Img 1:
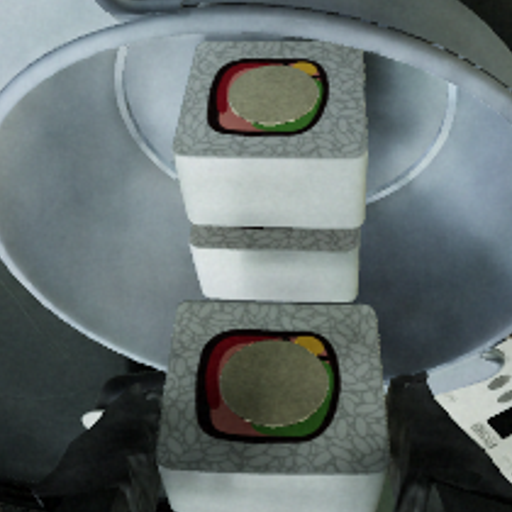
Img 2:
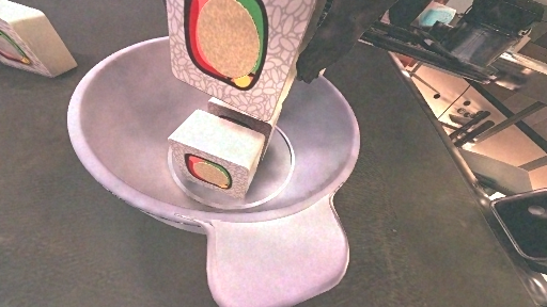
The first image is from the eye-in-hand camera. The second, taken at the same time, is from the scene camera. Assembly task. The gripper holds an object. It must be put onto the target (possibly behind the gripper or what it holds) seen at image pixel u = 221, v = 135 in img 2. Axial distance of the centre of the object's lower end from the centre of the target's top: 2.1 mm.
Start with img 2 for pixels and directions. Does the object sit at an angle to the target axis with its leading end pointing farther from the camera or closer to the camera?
Closer
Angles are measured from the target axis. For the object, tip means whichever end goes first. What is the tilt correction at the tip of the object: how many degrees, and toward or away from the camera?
5° away from the camera
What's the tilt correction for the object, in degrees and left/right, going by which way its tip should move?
7° right
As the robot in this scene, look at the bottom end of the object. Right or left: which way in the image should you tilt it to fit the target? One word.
right
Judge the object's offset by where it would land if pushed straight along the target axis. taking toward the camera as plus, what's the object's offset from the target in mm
-13.9 mm
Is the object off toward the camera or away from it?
away
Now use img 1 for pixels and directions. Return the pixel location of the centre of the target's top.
(276, 277)
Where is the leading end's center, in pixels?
(276, 244)
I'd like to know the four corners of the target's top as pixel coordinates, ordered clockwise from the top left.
(191, 247), (356, 251), (355, 303), (206, 299)
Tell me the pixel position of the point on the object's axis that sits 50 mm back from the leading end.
(269, 461)
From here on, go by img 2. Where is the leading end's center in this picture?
(238, 113)
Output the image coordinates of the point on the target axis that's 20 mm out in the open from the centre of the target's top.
(220, 98)
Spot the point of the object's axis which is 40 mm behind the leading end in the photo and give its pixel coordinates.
(259, 16)
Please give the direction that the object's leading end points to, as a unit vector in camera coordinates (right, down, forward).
[-0.32, 0.66, 0.68]
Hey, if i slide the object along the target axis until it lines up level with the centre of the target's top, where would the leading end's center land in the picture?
(237, 116)
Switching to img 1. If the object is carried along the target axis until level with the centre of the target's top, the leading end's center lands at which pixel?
(276, 237)
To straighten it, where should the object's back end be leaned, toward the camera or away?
It should be leaned away from the camera.
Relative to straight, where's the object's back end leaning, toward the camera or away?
It's leaning toward the camera.
